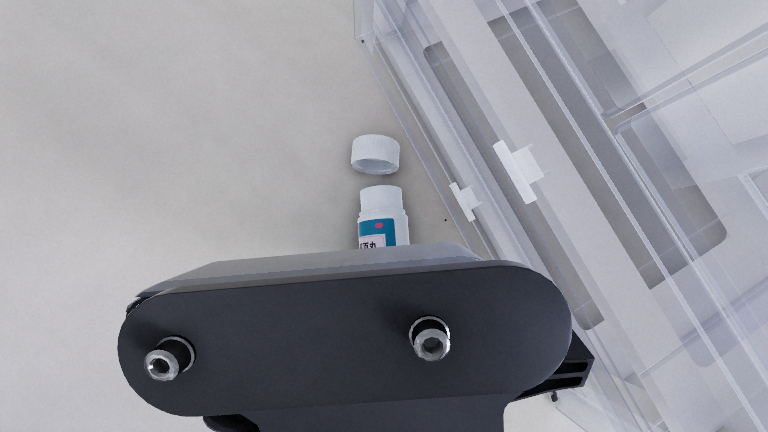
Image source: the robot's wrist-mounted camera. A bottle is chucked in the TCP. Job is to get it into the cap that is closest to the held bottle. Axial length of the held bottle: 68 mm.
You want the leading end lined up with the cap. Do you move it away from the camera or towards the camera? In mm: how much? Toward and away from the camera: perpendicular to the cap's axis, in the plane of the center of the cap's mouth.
Hard to tell from this view: probably between 8.0 mm towards and 2.0 mm away. A closer look or another angle would help.
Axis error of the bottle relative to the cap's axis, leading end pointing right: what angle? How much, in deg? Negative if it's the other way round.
-7
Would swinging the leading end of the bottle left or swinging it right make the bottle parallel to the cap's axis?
Right
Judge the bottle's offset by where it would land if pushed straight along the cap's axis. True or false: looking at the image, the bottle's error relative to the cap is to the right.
True
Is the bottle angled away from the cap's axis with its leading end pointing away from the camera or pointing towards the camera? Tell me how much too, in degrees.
1 deg away
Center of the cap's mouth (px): (374, 166)
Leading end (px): (380, 191)
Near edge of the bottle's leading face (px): (381, 185)
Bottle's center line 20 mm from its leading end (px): (382, 217)
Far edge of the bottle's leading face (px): (380, 196)
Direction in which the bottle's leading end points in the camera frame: [-0.07, -0.98, 0.17]
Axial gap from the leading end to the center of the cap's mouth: 18.0 mm
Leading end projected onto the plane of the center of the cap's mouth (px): (382, 168)
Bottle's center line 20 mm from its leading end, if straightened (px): (379, 217)
